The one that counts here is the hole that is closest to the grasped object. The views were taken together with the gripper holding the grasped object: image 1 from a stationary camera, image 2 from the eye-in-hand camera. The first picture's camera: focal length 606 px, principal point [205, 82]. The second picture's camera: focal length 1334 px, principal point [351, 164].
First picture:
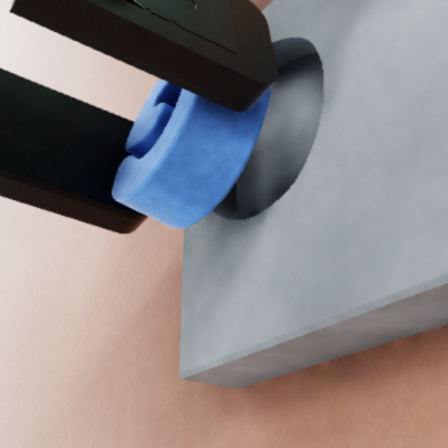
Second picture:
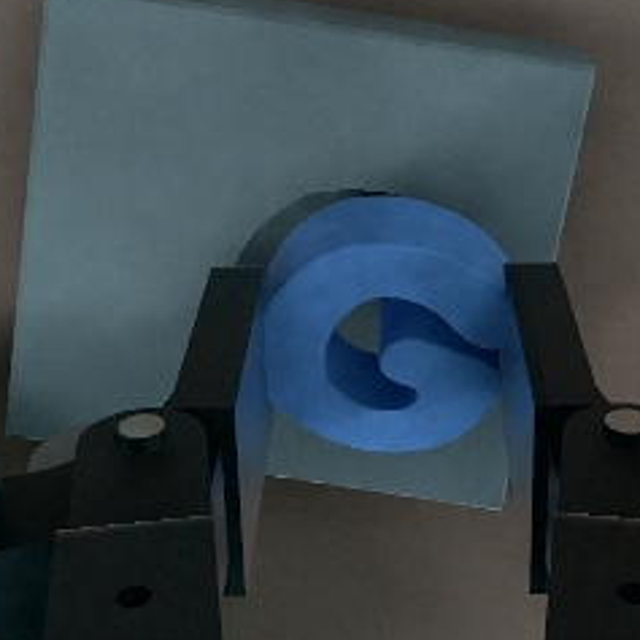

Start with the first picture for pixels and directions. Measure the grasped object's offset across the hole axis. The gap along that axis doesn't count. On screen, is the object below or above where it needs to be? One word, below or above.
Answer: below
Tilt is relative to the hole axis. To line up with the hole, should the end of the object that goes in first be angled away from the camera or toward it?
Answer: away
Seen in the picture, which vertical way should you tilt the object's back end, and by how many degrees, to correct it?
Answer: Down, 7°
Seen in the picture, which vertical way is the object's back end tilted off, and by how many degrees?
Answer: Up, 7°
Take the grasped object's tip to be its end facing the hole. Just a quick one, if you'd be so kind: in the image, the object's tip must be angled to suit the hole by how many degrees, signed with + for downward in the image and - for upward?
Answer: -7°
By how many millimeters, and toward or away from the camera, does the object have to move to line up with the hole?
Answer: 0.7 mm away from the camera.
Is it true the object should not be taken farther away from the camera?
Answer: No
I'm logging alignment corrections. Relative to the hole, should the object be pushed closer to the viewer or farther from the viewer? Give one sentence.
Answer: It should be pushed farther from the viewer.
